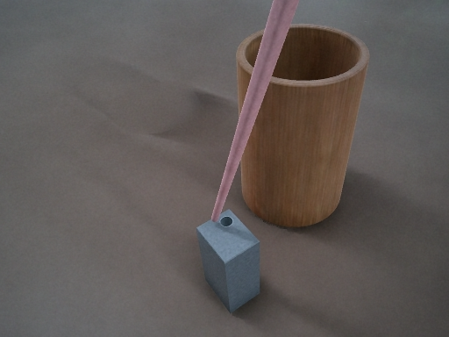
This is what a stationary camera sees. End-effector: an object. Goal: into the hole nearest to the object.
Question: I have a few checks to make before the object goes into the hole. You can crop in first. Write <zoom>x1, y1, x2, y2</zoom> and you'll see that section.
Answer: <zoom>160, 180, 260, 280</zoom>
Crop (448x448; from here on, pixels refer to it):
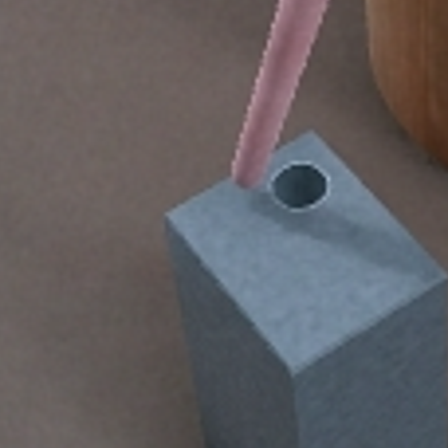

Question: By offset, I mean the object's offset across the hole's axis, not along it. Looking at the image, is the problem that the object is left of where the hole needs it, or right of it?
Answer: It's left of it.

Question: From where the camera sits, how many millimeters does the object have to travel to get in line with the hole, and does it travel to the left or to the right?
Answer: 7 mm, to the right

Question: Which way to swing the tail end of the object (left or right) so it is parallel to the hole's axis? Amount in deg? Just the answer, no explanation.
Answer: left, 14 degrees

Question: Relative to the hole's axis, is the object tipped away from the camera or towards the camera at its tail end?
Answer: towards
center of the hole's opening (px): (299, 186)
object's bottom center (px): (244, 182)
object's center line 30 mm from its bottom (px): (287, 50)
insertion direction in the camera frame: [0.06, 0.72, 0.69]
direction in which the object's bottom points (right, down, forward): [-0.19, 0.63, 0.76]
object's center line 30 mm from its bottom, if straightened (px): (224, 24)
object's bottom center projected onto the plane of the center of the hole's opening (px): (246, 196)
